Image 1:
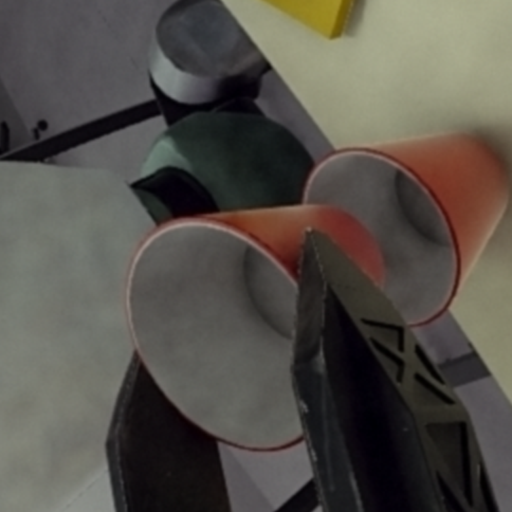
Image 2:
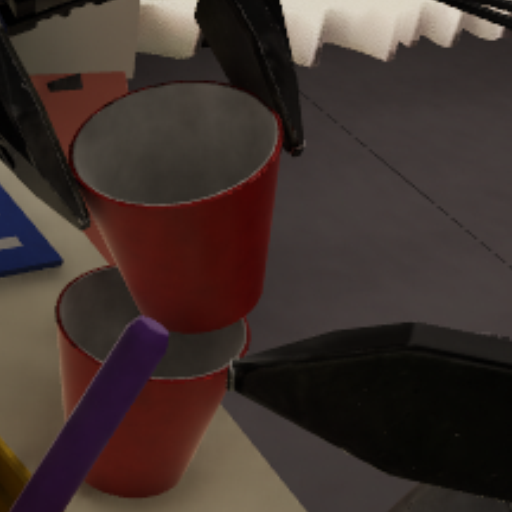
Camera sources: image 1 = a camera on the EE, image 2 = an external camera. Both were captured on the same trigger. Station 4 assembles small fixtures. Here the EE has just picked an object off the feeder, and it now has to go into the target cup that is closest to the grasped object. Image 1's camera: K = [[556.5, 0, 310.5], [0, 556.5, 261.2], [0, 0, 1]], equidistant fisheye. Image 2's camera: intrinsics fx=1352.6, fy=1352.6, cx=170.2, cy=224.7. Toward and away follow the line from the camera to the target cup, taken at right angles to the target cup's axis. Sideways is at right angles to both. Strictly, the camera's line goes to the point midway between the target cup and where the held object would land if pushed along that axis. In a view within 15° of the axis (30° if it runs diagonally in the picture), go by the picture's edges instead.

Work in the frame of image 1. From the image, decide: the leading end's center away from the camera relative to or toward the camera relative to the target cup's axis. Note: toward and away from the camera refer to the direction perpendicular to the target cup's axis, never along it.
Away
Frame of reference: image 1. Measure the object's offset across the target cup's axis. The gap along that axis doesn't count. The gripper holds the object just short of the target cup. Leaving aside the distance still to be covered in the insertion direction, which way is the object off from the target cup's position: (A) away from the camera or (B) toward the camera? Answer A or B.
A
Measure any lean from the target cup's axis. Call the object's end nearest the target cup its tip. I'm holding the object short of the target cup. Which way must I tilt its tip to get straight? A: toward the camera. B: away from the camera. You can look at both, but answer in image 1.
A
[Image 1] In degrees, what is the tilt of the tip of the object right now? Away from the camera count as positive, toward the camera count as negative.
+18°
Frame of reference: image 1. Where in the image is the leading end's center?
(325, 266)
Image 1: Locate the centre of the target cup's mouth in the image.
(373, 242)
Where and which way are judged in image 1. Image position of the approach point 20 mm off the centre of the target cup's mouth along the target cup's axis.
(325, 275)
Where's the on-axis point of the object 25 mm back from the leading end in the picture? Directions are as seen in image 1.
(278, 299)
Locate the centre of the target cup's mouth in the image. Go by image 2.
(153, 319)
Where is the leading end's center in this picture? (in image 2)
(199, 289)
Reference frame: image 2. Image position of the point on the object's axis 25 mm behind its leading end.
(187, 218)
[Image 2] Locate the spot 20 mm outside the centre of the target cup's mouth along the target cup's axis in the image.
(165, 258)
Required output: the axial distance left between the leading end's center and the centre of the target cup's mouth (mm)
9.6
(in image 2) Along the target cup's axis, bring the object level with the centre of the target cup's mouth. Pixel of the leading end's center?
(192, 317)
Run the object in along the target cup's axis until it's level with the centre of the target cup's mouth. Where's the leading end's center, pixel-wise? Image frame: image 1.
(347, 251)
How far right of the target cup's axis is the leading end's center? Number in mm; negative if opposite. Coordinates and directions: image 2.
10.5
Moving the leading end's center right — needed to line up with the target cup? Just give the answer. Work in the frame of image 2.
No
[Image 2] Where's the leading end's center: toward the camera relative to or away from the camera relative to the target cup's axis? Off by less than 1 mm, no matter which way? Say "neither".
Away
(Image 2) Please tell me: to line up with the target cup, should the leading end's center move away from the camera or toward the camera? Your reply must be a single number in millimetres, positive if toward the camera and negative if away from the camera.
4.5
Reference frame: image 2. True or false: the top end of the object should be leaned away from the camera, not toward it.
True
